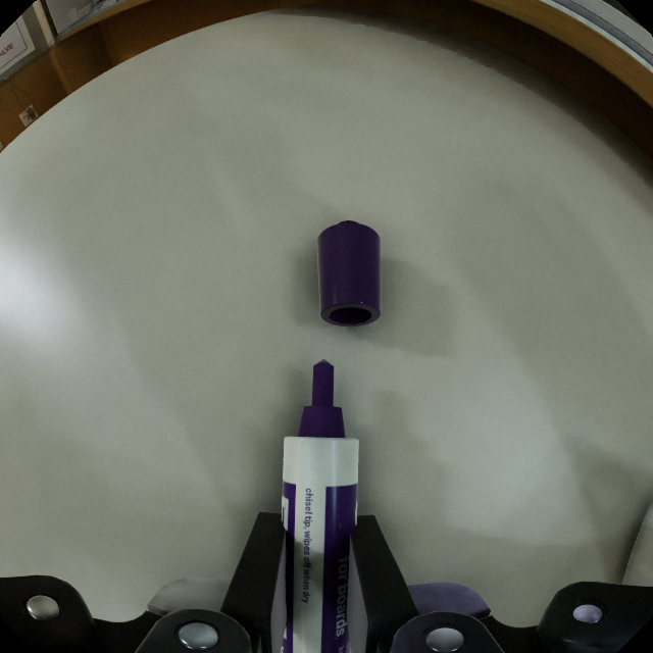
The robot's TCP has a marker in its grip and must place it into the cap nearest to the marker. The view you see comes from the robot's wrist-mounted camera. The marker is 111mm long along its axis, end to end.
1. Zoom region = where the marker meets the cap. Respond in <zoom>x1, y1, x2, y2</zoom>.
<zoom>200, 230, 460, 490</zoom>
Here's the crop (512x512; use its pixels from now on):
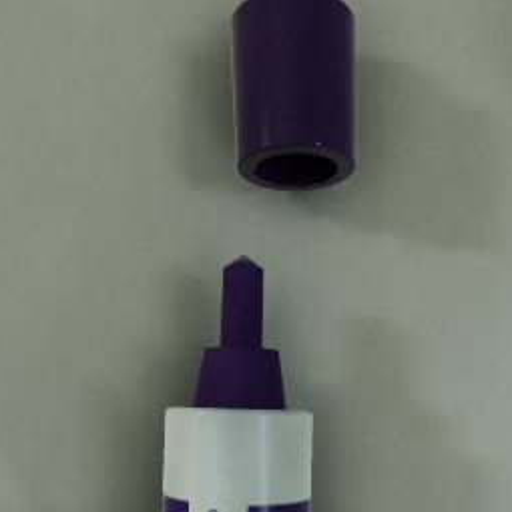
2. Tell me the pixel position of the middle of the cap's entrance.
(296, 170)
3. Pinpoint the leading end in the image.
(243, 254)
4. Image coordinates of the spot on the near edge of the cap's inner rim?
(298, 152)
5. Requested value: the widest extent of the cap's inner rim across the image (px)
84 px
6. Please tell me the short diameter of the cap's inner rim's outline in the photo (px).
34 px
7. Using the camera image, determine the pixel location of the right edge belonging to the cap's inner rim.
(338, 170)
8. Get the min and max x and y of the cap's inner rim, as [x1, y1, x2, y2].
[254, 152, 338, 186]
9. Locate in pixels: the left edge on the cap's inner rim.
(254, 170)
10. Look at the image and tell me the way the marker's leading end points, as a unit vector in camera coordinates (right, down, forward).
[0.03, -0.92, 0.38]
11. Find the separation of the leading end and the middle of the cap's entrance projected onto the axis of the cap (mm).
12 mm
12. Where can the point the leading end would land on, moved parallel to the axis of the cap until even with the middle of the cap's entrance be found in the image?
(245, 164)
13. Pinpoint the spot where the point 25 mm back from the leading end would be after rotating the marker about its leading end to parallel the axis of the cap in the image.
(240, 461)
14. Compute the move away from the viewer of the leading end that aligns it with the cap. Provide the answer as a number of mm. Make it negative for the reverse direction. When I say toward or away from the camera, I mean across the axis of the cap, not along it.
2
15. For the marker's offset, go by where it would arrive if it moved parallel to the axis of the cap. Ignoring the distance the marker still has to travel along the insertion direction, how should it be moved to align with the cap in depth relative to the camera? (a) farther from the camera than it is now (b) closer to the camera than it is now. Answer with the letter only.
a
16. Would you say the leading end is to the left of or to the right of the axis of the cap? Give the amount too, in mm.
left, 7 mm
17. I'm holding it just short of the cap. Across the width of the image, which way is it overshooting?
To the left.
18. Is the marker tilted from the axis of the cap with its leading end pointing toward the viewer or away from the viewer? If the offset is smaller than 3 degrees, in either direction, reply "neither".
neither
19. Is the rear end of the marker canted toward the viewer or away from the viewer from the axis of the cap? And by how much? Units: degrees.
toward, 1 degree
